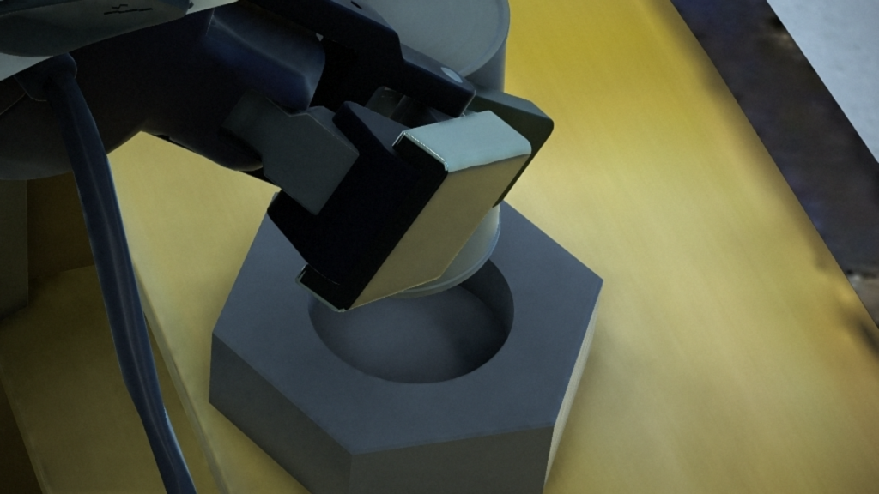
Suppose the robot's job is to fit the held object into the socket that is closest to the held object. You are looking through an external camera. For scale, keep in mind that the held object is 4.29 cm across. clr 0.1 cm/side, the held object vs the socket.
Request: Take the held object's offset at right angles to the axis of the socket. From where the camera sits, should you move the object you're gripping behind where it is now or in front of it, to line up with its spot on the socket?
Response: Behind

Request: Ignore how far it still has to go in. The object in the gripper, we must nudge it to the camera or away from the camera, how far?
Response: Away from the camera, 0.6 mm.

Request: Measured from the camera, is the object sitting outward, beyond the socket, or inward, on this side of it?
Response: Inward

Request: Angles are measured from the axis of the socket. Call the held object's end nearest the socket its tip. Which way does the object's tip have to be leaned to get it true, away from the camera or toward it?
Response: Toward

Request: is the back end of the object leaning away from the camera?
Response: no

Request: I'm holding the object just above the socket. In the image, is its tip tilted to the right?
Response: Yes

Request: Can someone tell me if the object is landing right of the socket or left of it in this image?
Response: It's landing left of it.
